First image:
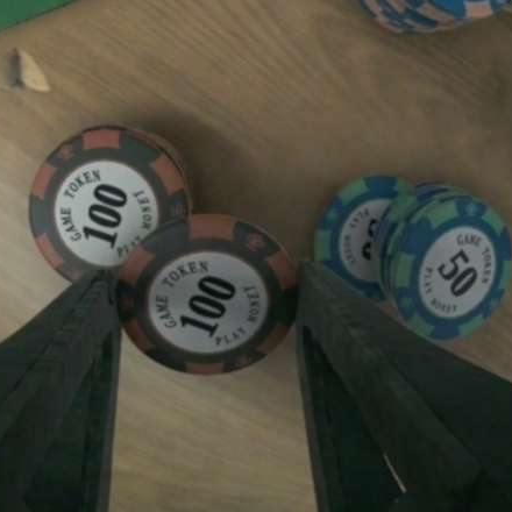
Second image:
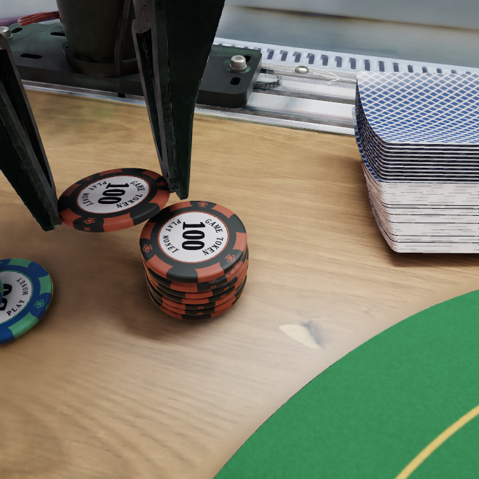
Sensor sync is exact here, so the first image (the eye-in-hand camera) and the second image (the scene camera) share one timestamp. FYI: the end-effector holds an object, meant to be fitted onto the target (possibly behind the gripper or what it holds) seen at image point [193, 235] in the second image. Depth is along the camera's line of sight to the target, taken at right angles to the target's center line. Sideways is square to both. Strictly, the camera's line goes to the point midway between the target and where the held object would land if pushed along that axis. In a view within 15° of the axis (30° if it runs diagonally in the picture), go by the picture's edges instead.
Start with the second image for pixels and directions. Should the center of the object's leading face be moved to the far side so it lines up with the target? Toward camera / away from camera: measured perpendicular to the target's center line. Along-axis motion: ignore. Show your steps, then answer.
The second image: leading end at (115, 200), target at (193, 235)
The first image: leading end at (207, 298), target at (104, 214)
Let g be the gap along the axis, d the offset away from the second image's camera, and s the offset to the right in the second image
s ≈ -25.6 mm
In the second image it looks 14.8 mm out along the axis: 0.69 g + 0.72 d + 0.09 s = 14.8
In the first image it looks 27.8 mm across the axis (down is positive): 0.76 d - 0.65 s = 27.8
Solving: g = 9.5 mm, d = 14.7 mm
=> no
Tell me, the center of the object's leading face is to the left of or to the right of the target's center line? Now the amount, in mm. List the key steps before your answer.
Leading end at (115, 200), target at (193, 235)
Gap along the axis ≈ 9.5 mm
Pushed straight on, it lands at (120, 219)
Its miss has a component of 69.2 px left
Scale that way ≈ 2.7 px/mm
Offset = 69.2 / 2.7 = 25.6 mm
=> left, 25.6 mm
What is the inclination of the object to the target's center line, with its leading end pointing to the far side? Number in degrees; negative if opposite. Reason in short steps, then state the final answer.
If it were straight, the object would be seen about 50° from end-on
It's seen about 60° from end-on
Its back end leans 60 - 50 = 10° to the far side, so its leading end points to the near side
=> -10
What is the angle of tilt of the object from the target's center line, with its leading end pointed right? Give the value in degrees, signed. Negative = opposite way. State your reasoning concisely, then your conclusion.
Leading end at (115, 200)
10 mm back along its center line: (109, 176)
If it were straight, that would be at (110, 179)
The difference has a component of 1.0 px left
At about 2.97 px/mm, that's 1.0 / 2.97 = 0.3 mm
Its back end leans asin(0.3 / 10) = 2° that way, so its leading end points right
=> +2
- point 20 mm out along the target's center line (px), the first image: (82, 231)
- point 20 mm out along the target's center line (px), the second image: (190, 194)
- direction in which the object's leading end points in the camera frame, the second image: [0.05, 0.79, 0.61]
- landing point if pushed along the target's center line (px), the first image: (207, 284)
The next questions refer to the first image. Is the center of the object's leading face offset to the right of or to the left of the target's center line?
right
